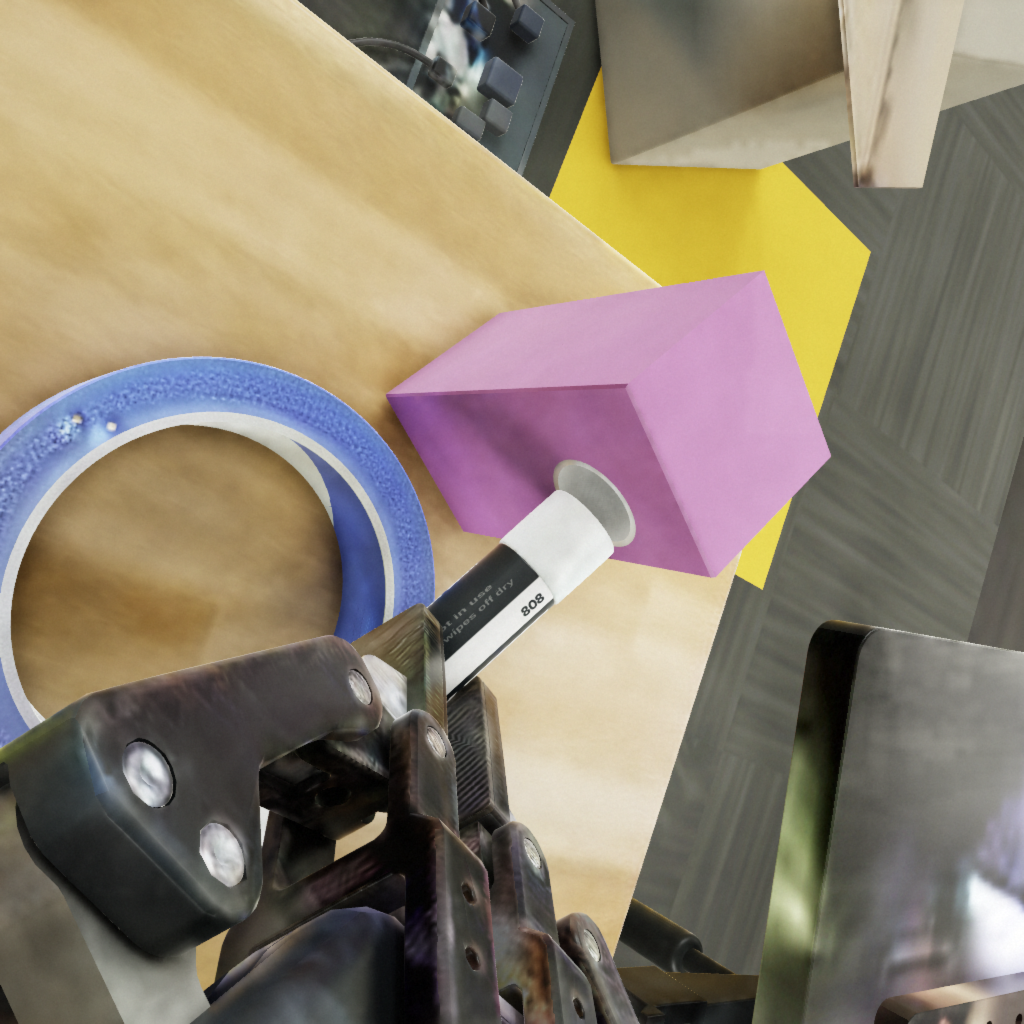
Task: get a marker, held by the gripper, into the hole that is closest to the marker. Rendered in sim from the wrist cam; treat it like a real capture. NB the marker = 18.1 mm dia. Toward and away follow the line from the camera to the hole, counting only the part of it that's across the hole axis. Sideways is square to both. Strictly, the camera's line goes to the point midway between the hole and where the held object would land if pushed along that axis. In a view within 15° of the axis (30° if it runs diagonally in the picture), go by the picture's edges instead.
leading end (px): (584, 521)
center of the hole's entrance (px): (593, 503)
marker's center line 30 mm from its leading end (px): (480, 615)
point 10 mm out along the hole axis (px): (562, 531)
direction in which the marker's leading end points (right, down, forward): [0.73, -0.65, 0.21]
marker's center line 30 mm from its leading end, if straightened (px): (486, 610)
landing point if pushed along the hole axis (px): (593, 513)
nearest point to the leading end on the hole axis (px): (584, 511)
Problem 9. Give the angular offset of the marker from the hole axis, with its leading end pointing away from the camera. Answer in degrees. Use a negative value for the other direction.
-14
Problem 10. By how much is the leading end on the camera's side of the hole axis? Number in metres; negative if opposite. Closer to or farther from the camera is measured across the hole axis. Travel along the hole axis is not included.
-0.003
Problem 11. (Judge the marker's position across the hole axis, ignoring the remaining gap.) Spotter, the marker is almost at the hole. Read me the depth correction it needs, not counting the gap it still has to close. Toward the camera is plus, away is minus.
+3 mm
